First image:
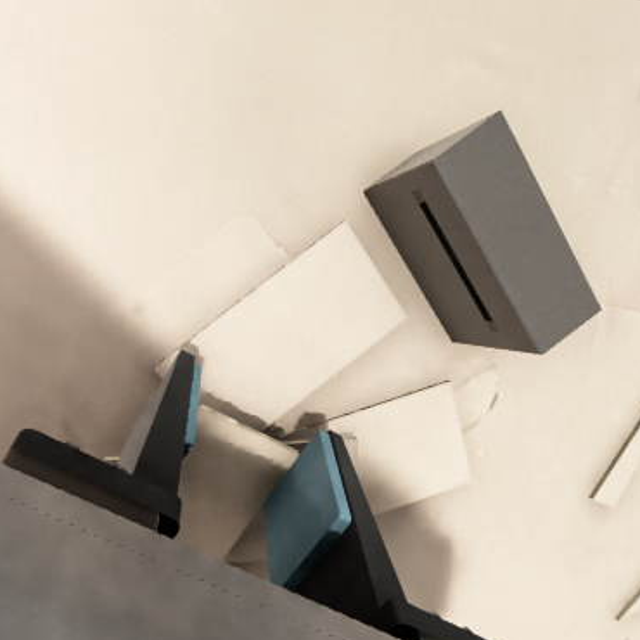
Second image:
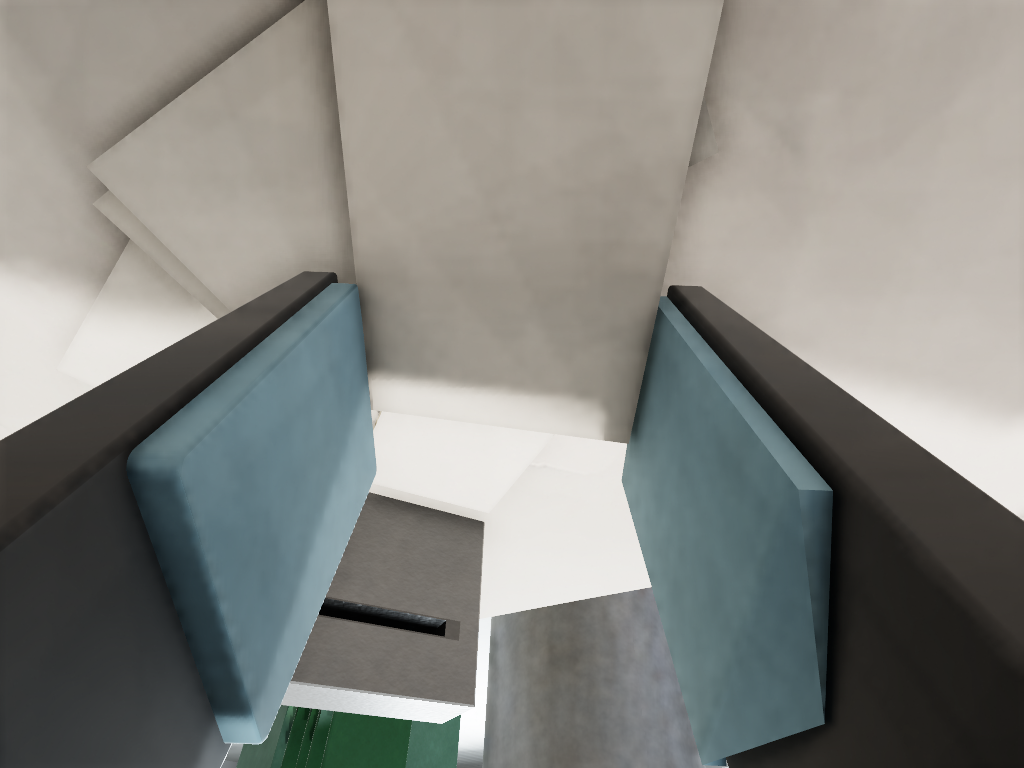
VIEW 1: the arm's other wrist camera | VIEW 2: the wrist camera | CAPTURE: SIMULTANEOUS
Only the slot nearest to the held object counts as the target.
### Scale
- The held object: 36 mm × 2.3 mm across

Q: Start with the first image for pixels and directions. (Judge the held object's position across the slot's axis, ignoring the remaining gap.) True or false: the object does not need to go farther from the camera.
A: True

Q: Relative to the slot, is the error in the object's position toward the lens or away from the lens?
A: Away from the lens

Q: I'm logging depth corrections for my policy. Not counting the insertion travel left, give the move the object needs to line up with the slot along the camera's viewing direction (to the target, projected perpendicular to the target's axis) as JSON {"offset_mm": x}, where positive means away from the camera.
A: {"offset_mm": -3.9}

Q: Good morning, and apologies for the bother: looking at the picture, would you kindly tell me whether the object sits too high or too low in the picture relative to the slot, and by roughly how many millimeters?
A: Too low, by 1.2 mm

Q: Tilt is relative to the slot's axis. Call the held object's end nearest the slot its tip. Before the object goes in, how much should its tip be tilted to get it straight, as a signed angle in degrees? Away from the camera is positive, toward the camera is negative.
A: +22°

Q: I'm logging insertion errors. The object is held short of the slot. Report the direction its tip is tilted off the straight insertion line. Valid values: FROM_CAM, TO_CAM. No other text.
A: TO_CAM

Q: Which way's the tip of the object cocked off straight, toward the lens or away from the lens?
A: Toward

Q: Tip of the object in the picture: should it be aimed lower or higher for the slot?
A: lower
